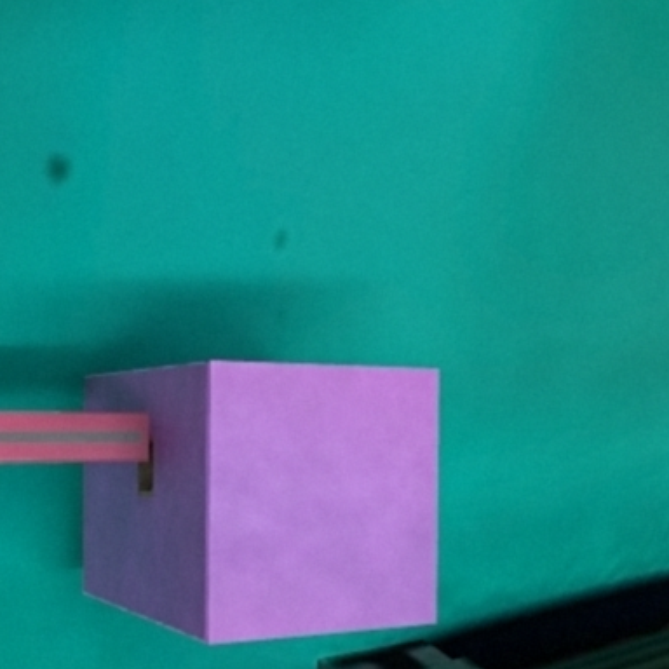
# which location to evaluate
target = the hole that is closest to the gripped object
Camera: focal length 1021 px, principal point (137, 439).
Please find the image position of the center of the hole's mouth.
(145, 465)
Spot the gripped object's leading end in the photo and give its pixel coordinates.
(145, 436)
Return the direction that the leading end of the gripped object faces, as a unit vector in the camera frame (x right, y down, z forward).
[0.93, 0.00, 0.36]
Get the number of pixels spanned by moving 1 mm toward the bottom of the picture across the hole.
4.5
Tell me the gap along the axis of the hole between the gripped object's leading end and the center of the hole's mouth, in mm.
1.3 mm
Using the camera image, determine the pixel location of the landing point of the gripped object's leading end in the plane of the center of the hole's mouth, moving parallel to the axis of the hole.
(150, 436)
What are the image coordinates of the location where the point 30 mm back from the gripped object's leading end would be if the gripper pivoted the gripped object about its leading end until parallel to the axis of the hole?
(12, 436)
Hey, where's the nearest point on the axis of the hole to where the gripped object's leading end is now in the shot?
(140, 465)
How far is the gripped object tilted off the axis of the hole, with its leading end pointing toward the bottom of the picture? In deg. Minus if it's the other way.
0
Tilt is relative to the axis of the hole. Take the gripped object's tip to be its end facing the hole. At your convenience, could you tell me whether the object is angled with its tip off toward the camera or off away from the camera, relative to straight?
Toward
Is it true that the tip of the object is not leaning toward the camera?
No
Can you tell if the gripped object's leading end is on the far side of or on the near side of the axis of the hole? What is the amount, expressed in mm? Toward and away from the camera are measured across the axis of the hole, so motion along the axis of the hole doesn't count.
near side, 2.4 mm
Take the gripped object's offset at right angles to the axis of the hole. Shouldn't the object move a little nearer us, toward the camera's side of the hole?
No
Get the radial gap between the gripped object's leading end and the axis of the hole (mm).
6.8 mm
